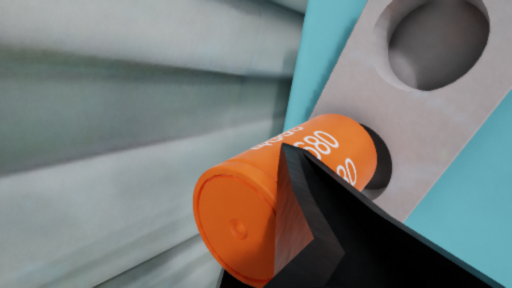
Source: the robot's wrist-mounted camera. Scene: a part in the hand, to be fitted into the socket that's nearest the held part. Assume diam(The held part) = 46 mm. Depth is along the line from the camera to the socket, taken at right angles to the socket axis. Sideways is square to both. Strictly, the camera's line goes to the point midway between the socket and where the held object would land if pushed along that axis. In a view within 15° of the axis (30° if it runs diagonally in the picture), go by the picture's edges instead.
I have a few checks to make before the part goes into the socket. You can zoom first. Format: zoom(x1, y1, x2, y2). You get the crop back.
zoom(150, 28, 410, 288)
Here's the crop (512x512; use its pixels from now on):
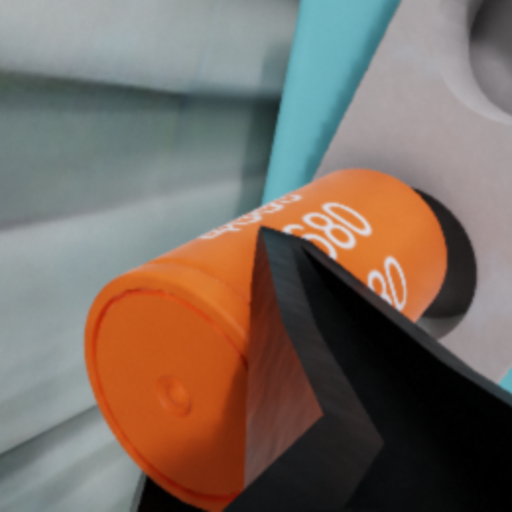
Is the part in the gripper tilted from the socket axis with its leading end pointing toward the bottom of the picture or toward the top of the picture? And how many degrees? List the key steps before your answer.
Leading end at (363, 247)
50 mm back along its center line: (271, 319)
If it were straight, that would be at (265, 287)
The difference has a component of 31.1 px toward the bottom of the picture
At about 4.67 px/mm, that's 31.1 / 4.67 = 6.7 mm
Its rear end leans asin(6.7 / 50) = 8° that way, so its leading end points toward the top of the picture
Answer: up, 8°
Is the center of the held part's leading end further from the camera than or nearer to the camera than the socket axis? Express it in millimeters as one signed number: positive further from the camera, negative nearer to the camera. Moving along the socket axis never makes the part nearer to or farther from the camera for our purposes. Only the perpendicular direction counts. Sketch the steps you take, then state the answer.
Leading end at (363, 247), socket at (388, 267)
Gap along the axis ≈ 3.5 mm
Pushed straight in, it lands at (368, 245)
Its miss has a component of 7.9 px further from the camera
Scale that way ≈ 3.27 px/mm
Offset = 7.9 / 3.27 = 2.4 mm
Answer: 2.4
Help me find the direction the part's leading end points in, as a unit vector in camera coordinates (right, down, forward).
[0.60, -0.29, 0.75]
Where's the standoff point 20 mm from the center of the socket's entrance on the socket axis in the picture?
(357, 282)
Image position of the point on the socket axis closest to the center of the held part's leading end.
(383, 269)
